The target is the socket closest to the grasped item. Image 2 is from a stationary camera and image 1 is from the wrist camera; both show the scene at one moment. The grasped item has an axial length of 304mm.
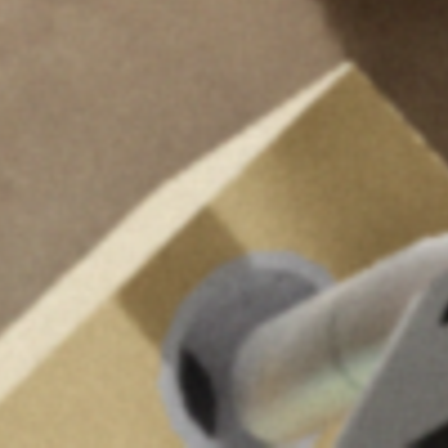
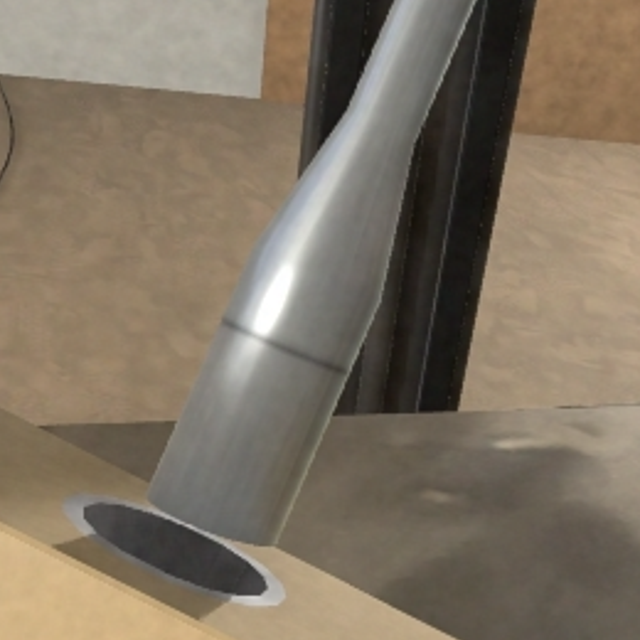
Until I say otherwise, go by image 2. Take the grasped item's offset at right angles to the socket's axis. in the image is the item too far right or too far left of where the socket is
too far right
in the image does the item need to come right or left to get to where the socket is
left
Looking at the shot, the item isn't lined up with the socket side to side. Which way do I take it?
Left
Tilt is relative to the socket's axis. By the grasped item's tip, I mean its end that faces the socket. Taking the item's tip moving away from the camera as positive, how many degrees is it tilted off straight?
-3°
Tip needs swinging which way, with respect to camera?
Away from the camera.
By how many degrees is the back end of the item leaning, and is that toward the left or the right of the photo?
6°, toward the left.
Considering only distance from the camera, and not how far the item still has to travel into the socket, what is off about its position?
It is too far from the camera
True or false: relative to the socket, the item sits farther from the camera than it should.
True
